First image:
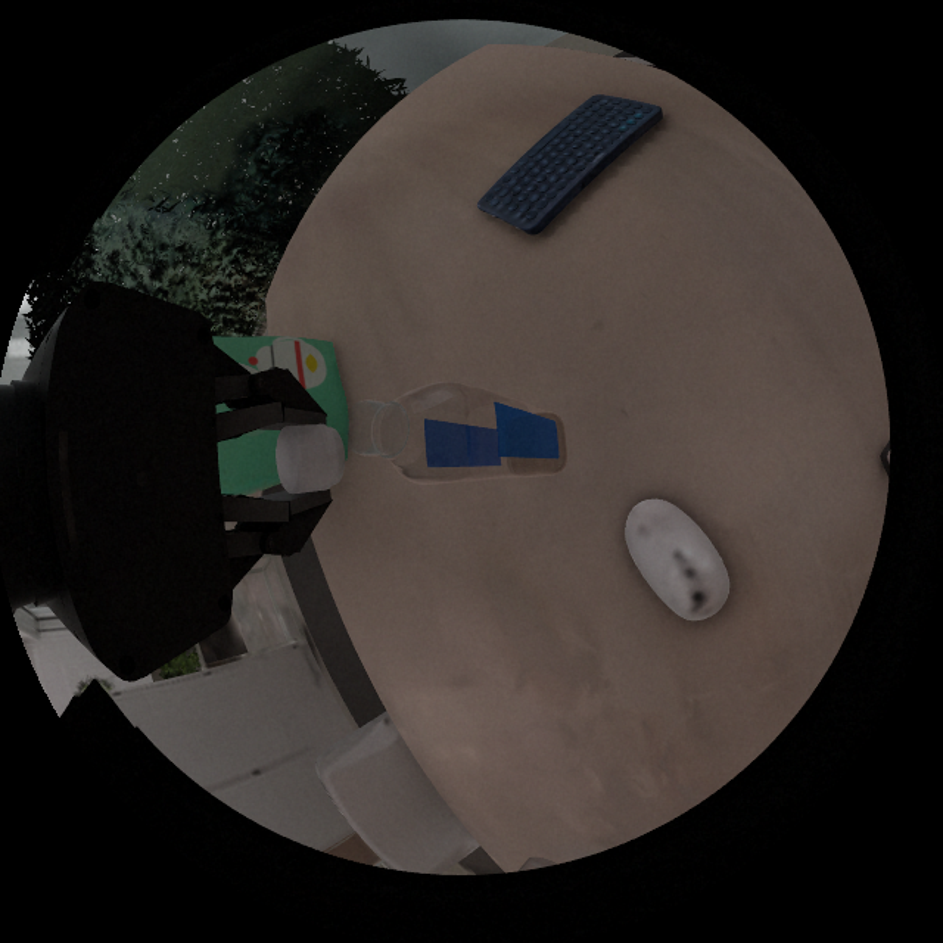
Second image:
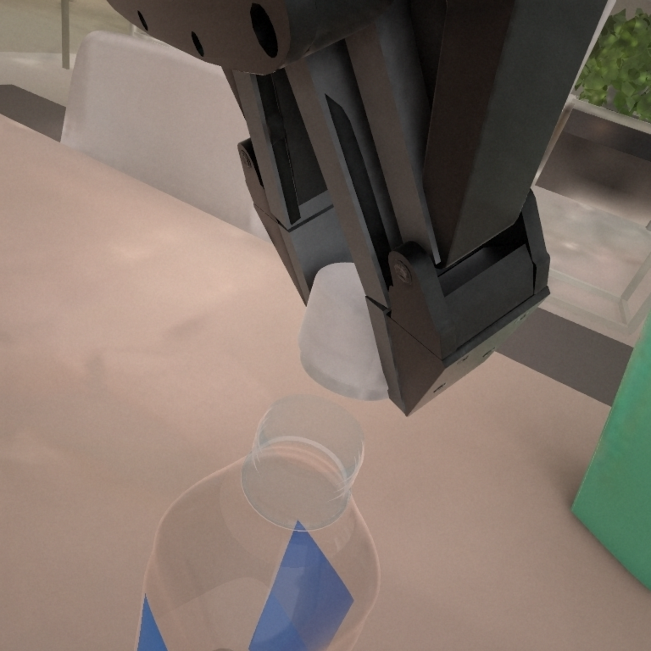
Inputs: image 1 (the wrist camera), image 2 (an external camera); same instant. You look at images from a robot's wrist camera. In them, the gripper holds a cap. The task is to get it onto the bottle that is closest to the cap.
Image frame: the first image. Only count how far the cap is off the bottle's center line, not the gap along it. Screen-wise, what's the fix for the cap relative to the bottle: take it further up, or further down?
Take it further up on the screen.

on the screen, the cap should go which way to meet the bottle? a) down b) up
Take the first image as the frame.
b

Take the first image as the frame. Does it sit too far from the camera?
Yes.

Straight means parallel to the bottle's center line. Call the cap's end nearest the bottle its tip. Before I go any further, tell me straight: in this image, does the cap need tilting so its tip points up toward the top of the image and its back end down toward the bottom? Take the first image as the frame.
No

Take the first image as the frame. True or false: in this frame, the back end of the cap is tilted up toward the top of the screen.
False

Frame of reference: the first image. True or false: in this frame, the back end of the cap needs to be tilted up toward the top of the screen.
True

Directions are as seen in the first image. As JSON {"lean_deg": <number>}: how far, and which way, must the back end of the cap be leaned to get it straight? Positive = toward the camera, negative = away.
{"lean_deg": 2}

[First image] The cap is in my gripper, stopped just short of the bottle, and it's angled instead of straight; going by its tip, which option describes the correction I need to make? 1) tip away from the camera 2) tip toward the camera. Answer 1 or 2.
1
